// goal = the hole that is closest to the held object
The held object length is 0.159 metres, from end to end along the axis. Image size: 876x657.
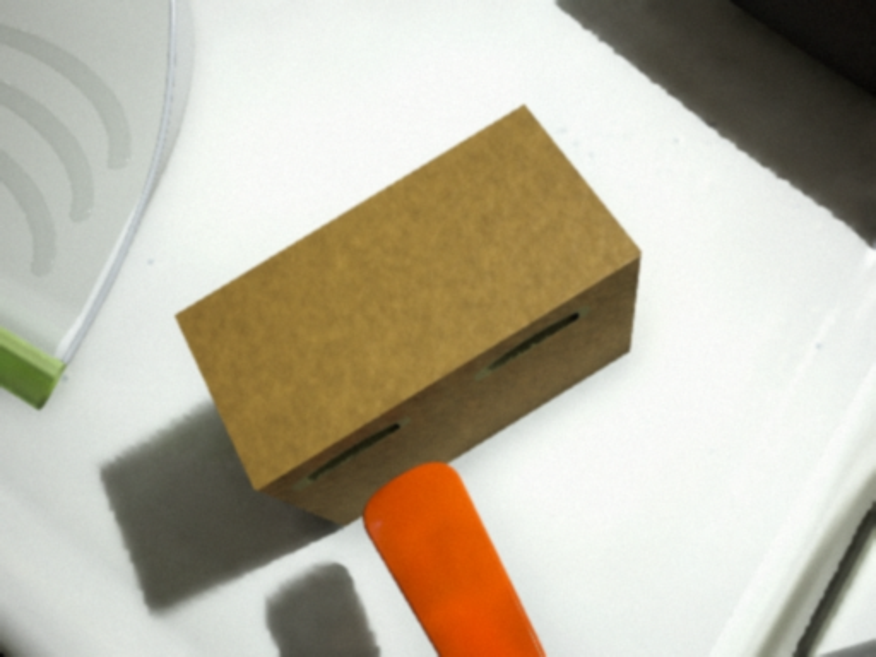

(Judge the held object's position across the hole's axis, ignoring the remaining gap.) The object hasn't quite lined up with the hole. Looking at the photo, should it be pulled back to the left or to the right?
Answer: It should be pulled back to the left.
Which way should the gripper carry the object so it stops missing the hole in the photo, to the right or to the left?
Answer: It should carry it to the left.
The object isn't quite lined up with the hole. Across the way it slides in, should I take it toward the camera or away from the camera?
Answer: toward
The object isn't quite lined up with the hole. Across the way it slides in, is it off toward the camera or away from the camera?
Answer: away
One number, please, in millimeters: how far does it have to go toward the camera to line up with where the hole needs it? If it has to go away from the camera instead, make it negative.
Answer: +3.2 mm
